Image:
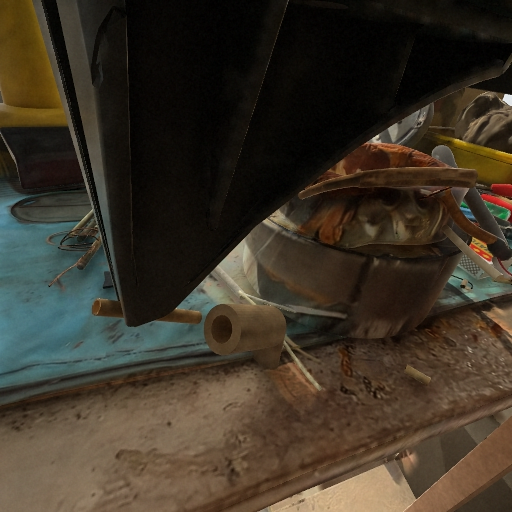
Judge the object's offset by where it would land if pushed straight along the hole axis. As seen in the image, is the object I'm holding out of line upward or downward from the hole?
upward

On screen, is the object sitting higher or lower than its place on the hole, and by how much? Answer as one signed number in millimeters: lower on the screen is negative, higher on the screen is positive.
+4 mm

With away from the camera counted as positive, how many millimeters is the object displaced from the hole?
10 mm

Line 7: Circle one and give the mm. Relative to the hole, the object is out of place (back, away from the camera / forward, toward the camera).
Back, away from the camera, 10 mm

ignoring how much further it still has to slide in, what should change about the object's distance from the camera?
make it closer

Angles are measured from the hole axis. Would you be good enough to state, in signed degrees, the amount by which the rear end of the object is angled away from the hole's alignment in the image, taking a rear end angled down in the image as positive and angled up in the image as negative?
-5.1°
